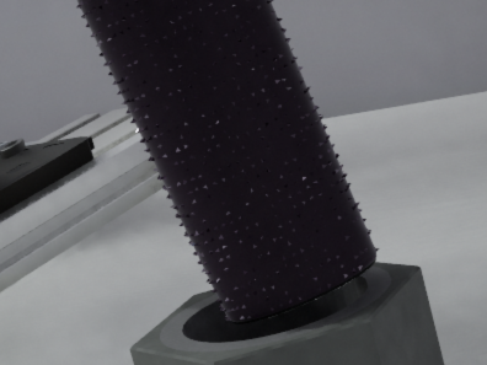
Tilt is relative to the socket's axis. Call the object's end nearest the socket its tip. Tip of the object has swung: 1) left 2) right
2
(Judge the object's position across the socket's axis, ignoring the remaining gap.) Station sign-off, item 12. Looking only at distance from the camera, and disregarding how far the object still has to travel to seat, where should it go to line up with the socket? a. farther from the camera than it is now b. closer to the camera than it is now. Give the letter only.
a
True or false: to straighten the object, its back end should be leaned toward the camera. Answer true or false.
true
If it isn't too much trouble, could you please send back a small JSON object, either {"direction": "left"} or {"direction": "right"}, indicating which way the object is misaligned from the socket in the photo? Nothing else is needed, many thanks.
{"direction": "right"}
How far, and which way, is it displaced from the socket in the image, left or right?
7 mm right
